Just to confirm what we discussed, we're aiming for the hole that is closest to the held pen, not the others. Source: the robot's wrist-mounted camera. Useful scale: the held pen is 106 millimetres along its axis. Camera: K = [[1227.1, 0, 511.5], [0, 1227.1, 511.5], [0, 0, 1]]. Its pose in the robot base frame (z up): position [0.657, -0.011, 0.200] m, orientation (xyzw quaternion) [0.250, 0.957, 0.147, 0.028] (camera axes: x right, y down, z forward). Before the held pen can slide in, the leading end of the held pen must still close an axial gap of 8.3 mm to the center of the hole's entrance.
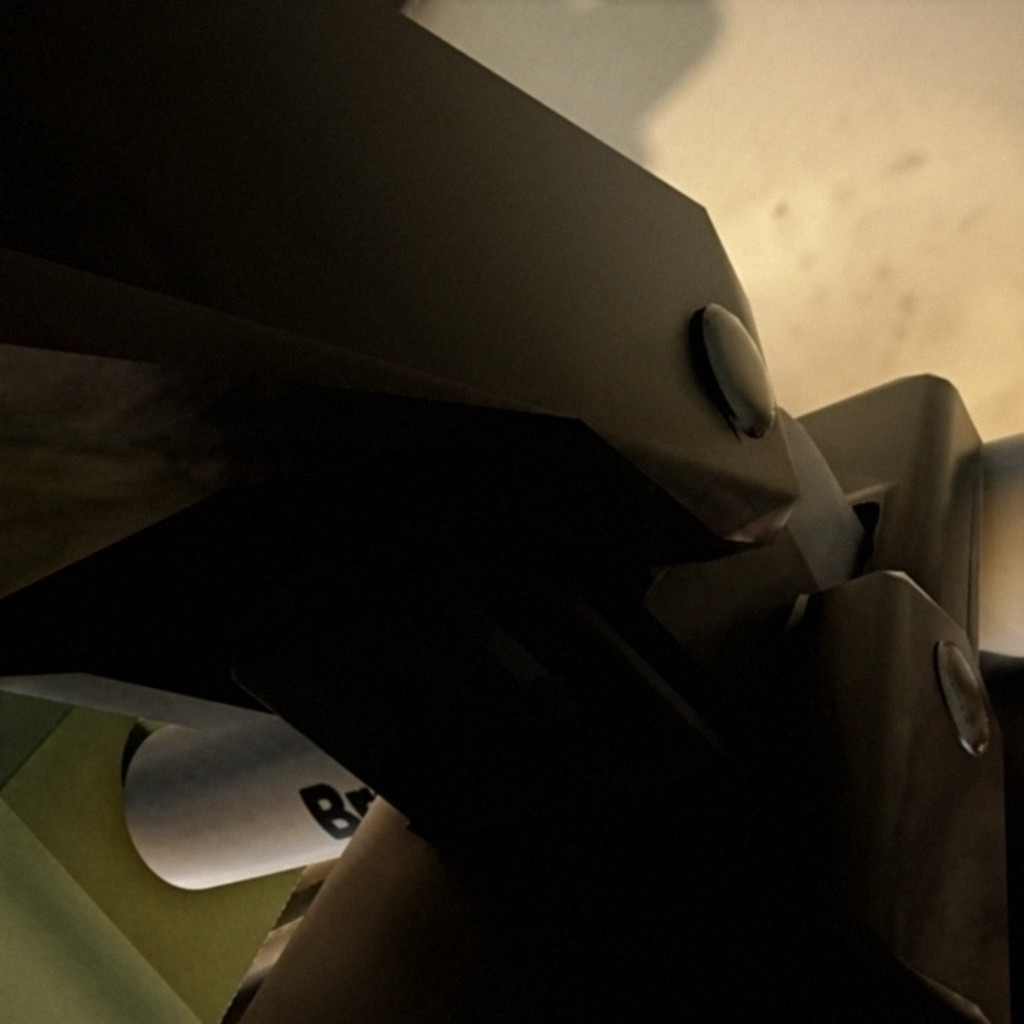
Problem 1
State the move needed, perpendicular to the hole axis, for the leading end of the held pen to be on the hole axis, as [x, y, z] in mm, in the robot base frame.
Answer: [-3.3, 1.2, -7.9]
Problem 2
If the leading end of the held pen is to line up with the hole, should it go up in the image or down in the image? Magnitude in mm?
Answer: 2.8 mm up
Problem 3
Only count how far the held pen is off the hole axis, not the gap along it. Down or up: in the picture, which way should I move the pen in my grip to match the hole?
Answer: up
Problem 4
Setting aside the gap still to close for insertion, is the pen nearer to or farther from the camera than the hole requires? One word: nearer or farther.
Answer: nearer
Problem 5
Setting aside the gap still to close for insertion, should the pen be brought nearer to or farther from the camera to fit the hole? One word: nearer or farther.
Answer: farther
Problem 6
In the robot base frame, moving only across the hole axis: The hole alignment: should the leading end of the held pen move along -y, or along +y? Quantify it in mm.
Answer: 1.2 mm +y
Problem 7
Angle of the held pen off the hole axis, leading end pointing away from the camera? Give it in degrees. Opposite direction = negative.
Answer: 1.3
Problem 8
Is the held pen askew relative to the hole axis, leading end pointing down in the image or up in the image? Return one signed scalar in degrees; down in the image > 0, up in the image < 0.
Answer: 0.4
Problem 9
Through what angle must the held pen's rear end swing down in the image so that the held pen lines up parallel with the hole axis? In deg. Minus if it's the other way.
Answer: 0.4
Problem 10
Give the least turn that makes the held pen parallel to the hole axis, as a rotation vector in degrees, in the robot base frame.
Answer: [0, -1, -1]
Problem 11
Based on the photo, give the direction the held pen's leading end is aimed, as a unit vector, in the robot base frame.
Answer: [0.92, 0.02, -0.40]
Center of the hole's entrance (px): (187, 779)
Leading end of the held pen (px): (191, 804)
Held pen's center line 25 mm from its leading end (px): (361, 752)
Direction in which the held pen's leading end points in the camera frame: [-0.80, 0.33, 0.50]
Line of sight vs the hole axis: 43.3°
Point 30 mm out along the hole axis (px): (381, 718)
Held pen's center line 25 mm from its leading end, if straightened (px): (365, 752)
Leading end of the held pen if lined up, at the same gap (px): (237, 764)
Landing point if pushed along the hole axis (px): (140, 819)
